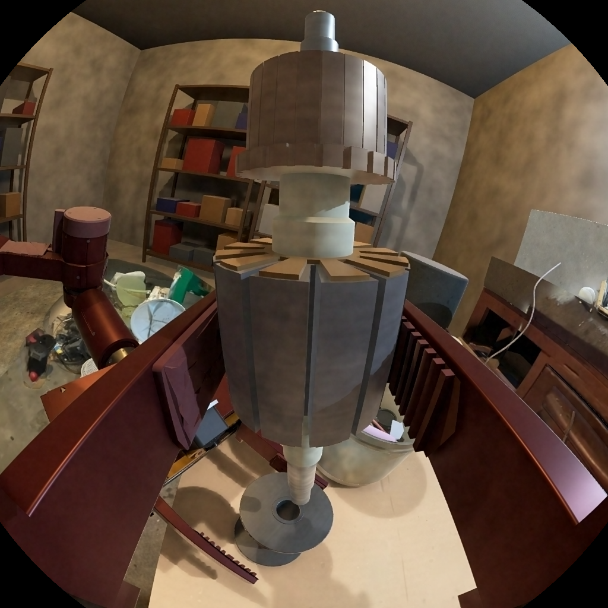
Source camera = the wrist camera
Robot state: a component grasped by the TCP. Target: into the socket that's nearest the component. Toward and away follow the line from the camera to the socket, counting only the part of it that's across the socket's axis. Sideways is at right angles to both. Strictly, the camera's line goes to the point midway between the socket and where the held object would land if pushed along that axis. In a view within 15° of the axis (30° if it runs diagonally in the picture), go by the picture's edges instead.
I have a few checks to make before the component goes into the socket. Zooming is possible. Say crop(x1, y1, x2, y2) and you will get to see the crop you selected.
crop(250, 450, 350, 550)
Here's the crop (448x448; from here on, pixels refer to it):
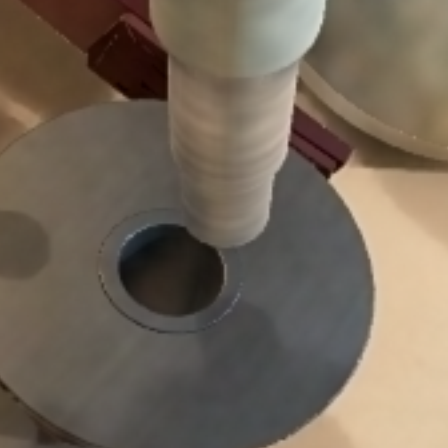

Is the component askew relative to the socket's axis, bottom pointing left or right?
right

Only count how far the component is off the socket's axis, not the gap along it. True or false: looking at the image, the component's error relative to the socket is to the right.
True

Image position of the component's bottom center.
[224, 213]

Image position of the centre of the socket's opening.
[171, 269]

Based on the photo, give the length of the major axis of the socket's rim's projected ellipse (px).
106 px

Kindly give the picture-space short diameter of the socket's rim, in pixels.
89 px

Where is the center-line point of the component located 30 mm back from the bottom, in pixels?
[231, 91]

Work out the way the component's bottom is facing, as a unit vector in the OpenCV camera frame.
[-0.03, 0.92, 0.38]

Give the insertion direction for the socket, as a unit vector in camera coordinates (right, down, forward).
[-0.25, 0.89, 0.38]

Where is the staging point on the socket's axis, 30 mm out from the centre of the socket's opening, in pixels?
[229, 182]

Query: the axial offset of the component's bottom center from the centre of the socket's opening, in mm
21.9 mm

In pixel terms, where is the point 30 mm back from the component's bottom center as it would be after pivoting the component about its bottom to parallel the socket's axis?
[301, 98]

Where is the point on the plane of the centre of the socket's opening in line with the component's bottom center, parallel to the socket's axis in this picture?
[183, 273]
